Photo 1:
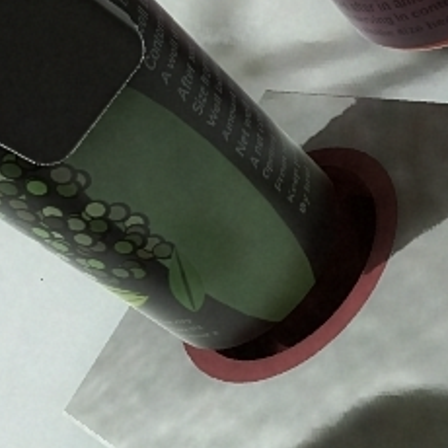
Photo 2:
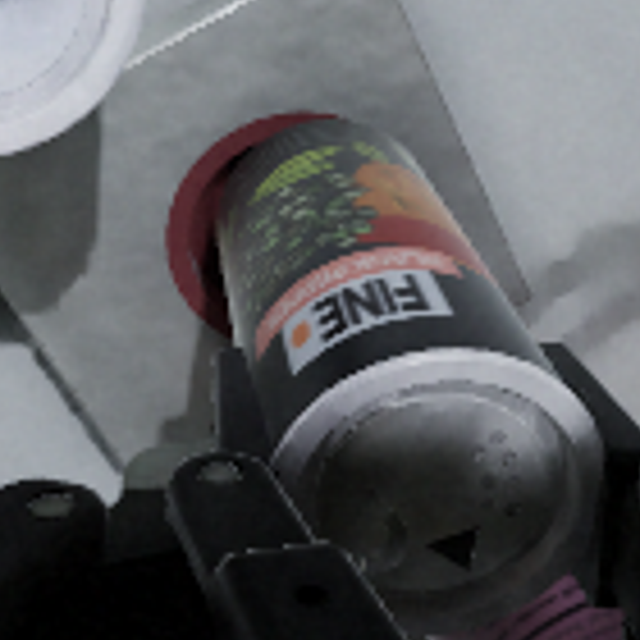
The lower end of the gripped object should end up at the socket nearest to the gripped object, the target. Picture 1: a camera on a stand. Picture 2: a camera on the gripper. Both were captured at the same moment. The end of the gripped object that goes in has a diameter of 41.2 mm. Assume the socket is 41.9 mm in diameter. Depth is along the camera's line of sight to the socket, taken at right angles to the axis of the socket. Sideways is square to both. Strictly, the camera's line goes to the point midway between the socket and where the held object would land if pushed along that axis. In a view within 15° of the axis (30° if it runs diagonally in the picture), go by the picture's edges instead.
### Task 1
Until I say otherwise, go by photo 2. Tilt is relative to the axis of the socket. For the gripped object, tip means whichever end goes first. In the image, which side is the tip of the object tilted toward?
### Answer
Right
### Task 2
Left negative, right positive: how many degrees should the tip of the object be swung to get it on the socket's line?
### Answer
-1.8°
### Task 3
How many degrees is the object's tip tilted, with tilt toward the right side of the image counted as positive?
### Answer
1.8°
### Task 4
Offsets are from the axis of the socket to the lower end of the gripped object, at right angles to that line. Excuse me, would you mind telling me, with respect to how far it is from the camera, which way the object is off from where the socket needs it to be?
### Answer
Too near the camera
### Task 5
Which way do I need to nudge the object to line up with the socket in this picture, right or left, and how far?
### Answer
Left, 6.1 mm
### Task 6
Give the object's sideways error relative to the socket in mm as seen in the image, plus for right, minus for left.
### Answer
+6.1 mm
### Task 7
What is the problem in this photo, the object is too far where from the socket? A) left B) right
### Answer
B
